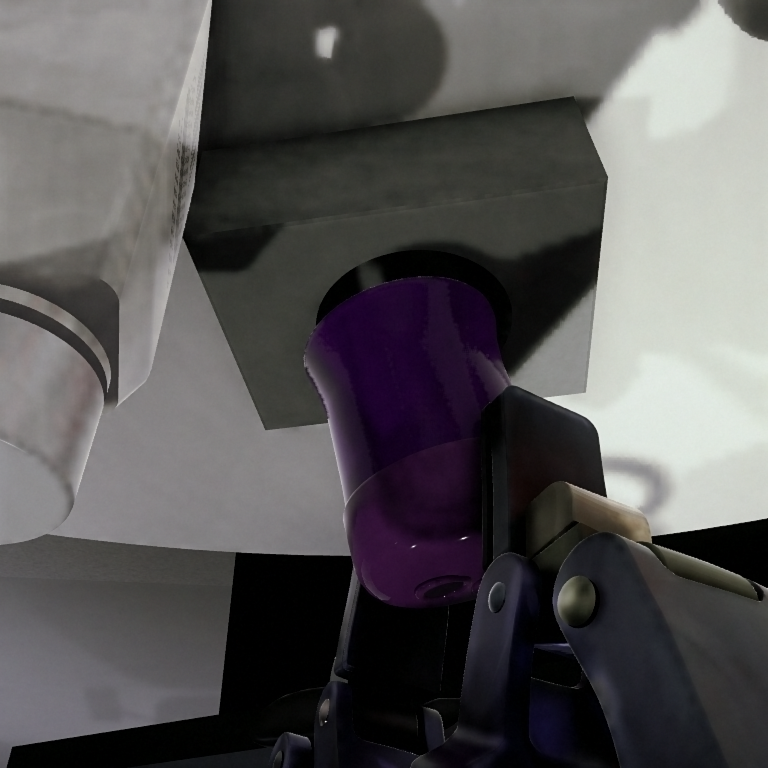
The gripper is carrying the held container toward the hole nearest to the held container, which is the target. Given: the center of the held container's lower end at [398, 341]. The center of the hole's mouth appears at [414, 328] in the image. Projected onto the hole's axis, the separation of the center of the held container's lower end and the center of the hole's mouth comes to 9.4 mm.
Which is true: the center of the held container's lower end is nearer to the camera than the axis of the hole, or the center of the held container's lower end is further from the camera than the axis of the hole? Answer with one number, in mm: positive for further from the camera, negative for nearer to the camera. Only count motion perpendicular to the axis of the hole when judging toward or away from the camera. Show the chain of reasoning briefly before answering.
Leading end at [398, 341], hole at [414, 328]
Gap along the axis ≈ 9.4 mm
Pushed straight in, it lands at [397, 314]
Its miss has a component of 15.1 px nearer to the camera
Scale that way ≈ 2.9 px/mm
Offset = 15.1 / 2.9 = 5.2 mm
Answer: -5.2
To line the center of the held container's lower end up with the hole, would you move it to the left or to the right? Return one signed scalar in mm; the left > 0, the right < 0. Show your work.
Leading end at [398, 341], hole at [414, 328]
Gap along the axis ≈ 9.4 mm
Pushed straight in, it lands at [397, 314]
Its miss has a component of 15.9 px to the left
Scale that way ≈ 4.01 px/mm
Offset = 15.9 / 4.01 = 4.0 mm
Answer: -4.0
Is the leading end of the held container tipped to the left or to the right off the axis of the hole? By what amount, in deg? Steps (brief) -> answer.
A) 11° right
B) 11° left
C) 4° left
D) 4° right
Leading end at [398, 341]
50 mm back along its center line: [460, 534]
If it were straight, that would be at [412, 525]
The difference has a component of 47.7 px to the right
At about 5.06 px/mm, that's 47.7 / 5.06 = 9.4 mm
Its rear end leans asin(9.4 / 50) = 11° that way, so its leading end points to the left
Answer: B
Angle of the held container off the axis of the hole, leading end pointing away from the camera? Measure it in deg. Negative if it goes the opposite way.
-9
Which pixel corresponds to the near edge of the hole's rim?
[408, 250]
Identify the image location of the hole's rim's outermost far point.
[418, 391]
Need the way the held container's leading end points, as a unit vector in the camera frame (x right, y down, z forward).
[-0.24, -0.81, 0.54]
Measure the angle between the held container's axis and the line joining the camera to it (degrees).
55
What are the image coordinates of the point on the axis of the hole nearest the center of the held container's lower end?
[416, 355]
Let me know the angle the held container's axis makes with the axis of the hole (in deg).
14
